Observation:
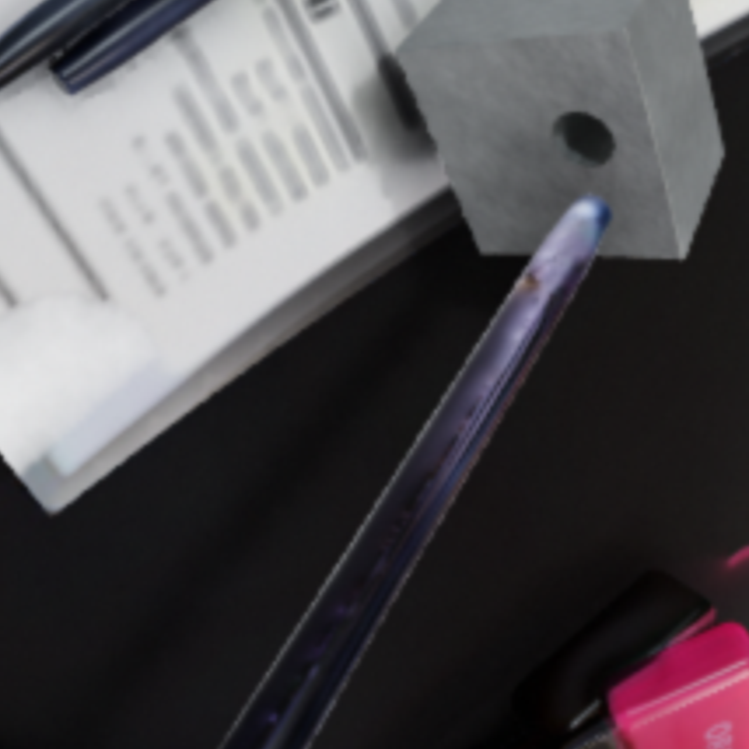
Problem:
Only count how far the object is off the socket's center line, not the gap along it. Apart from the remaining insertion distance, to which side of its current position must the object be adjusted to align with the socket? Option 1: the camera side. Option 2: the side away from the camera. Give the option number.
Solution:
1
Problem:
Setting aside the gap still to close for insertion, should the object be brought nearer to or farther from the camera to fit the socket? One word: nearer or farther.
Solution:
nearer
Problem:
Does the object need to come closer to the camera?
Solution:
Yes.
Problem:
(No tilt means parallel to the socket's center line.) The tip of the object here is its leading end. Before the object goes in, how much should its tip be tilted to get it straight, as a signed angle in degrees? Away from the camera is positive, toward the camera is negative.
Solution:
+2°
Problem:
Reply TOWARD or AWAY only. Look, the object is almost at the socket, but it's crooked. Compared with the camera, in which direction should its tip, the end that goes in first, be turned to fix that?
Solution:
AWAY
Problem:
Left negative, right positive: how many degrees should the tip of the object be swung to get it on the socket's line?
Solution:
-3°
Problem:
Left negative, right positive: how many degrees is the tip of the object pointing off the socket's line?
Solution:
3°
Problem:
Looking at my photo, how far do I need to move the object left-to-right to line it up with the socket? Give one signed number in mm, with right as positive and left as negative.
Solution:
-8.1 mm
